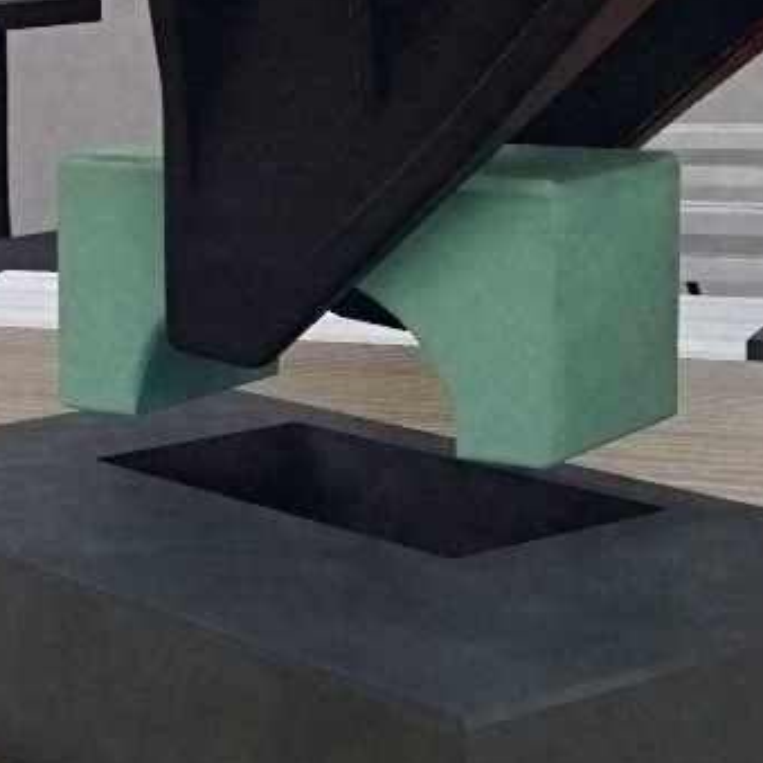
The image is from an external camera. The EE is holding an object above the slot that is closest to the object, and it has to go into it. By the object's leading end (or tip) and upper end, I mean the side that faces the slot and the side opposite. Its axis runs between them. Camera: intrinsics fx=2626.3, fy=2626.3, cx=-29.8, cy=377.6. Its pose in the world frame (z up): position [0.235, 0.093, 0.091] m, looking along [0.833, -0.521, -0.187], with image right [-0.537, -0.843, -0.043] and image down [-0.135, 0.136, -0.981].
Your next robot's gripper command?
Roll the object 18.4° clockwise, as seen from its upper end. Move the object 5 mm away from the camera. Then push it straight in.
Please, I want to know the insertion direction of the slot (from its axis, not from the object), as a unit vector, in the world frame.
[0.00, 0.00, -1.00]
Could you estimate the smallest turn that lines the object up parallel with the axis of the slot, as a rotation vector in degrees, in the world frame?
[-1, 0, 0]
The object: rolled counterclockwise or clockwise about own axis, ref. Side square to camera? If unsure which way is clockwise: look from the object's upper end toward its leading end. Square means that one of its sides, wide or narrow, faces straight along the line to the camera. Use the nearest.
Clockwise
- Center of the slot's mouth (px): (364, 482)
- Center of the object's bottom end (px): (359, 413)
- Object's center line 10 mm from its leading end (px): (359, 322)
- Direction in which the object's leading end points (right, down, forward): [0.03, 0.98, 0.19]
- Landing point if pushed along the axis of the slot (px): (360, 493)
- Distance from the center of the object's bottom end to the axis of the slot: 5 mm
